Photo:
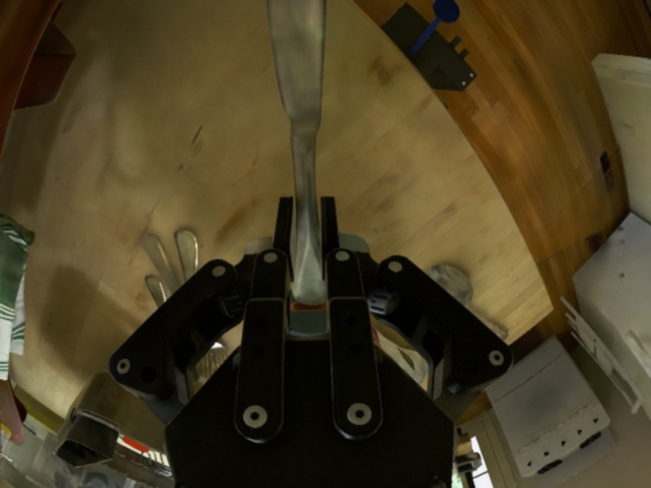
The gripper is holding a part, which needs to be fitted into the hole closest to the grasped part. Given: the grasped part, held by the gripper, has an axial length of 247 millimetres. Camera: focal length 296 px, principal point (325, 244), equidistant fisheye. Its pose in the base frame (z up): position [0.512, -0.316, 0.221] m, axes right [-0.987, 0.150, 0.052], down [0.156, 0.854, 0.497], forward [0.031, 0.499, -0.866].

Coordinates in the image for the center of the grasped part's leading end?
(313, 303)

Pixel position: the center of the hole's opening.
(312, 306)

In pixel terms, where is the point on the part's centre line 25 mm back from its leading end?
(311, 279)

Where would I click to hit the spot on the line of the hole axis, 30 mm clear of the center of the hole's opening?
(311, 272)

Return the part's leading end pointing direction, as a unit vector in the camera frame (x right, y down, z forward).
[0.01, 0.75, 0.67]

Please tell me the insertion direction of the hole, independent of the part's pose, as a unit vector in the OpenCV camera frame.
[0.01, 0.87, 0.50]

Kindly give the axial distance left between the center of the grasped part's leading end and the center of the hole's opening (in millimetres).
12.2

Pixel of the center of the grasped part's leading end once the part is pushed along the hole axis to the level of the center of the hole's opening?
(313, 316)

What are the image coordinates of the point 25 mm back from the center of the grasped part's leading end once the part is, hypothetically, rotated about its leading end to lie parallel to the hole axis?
(311, 274)

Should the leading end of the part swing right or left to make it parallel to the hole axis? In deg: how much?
1 deg left

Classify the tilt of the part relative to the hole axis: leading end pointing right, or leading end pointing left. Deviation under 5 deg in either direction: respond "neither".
neither

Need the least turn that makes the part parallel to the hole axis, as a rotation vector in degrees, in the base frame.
[12, -2, -1]

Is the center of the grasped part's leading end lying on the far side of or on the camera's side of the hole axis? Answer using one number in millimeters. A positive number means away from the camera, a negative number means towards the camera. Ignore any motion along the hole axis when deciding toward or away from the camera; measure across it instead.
-11.5

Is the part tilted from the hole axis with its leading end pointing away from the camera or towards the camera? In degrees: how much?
12 deg away

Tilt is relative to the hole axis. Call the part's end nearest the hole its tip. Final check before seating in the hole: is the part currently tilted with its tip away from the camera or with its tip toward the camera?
It is tilted with its tip 12° away from the camera.

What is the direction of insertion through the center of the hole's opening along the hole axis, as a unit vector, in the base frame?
[0.14, 0.99, 0.00]

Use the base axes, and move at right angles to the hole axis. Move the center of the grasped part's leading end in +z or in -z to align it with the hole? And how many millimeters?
11.5 mm -z
